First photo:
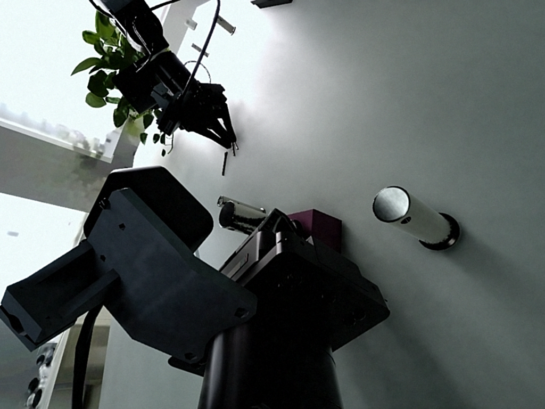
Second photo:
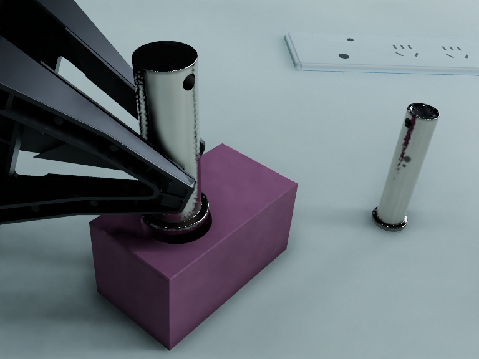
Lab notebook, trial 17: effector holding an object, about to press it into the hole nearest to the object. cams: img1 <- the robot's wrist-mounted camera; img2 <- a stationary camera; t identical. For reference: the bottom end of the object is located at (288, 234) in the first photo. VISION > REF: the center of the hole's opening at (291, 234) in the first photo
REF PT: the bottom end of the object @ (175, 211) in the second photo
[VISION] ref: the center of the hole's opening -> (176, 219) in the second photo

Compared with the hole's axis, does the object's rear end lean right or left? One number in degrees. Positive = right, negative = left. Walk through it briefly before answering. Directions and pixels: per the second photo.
Leading end at (175, 211)
50 mm back along its center line: (167, 96)
If it were straight, that would be at (176, 93)
The difference has a component of 8.5 px left
At about 3.16 px/mm, that's 8.5 / 3.16 = 2.7 mm
Its rear end leans asin(2.7 / 50) = 3° that way, so its leading end points right
Answer: -3
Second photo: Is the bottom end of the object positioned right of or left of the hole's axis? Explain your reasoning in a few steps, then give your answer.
Leading end at (175, 211), hole at (176, 219)
Gap along the axis ≈ 3.7 mm
Pushed straight in, it lands at (175, 218)
Its miss has a component of 1.6 px left
Scale that way ≈ 2.66 px/mm
Offset = 1.6 / 2.66 = 0.6 mm
Answer: Left
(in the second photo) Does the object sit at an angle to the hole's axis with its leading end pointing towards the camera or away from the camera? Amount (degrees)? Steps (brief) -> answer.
Leading end at (175, 211)
50 mm back along its center line: (167, 96)
If it were straight, that would be at (176, 93)
The difference has a component of 3.3 px towards the camera
At about 1.55 px/mm, that's 3.3 / 1.55 = 2.1 mm
Its rear end leans asin(2.1 / 50) = 2° that way, so its leading end points away from the camera
Answer: Away, 2 deg
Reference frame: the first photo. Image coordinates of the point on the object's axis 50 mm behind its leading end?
(242, 219)
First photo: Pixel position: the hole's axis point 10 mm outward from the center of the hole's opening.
(283, 231)
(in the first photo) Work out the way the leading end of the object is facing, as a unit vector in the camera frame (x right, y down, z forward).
[0.72, 0.29, 0.62]
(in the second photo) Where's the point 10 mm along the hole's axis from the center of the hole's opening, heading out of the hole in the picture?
(177, 198)
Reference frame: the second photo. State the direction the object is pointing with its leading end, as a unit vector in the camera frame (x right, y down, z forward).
[-0.02, 0.76, 0.65]
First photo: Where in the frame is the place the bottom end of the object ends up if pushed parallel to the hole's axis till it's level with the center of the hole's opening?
(291, 235)
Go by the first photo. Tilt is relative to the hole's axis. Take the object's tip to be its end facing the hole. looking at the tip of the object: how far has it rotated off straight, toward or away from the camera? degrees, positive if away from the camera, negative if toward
+4°
